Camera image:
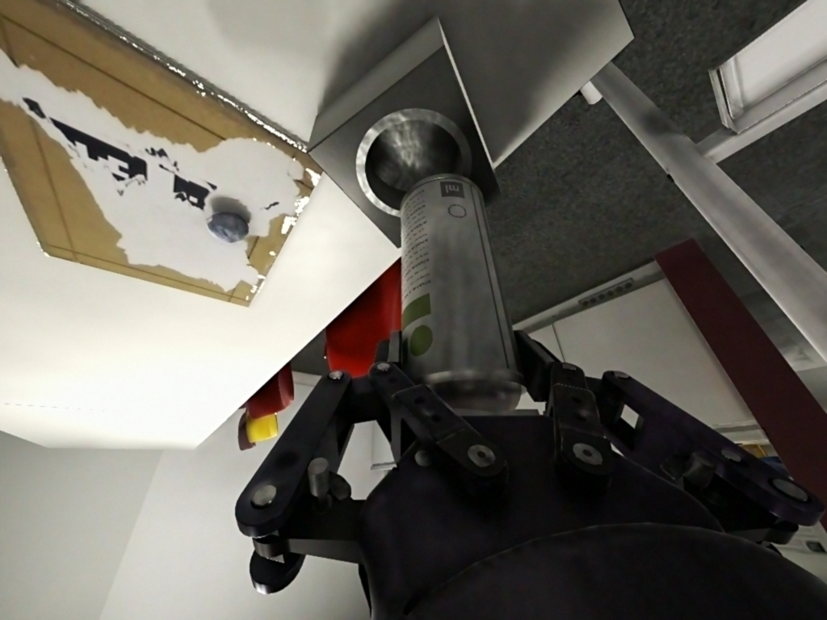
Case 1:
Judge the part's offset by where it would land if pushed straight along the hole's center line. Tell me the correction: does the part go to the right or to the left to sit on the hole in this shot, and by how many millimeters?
To the left, 17 millimeters
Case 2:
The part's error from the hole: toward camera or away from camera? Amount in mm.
Away from camera, 30 mm.
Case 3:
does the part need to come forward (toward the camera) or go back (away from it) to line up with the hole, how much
forward, 30 mm
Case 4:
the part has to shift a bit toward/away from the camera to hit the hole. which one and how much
toward, 30 mm
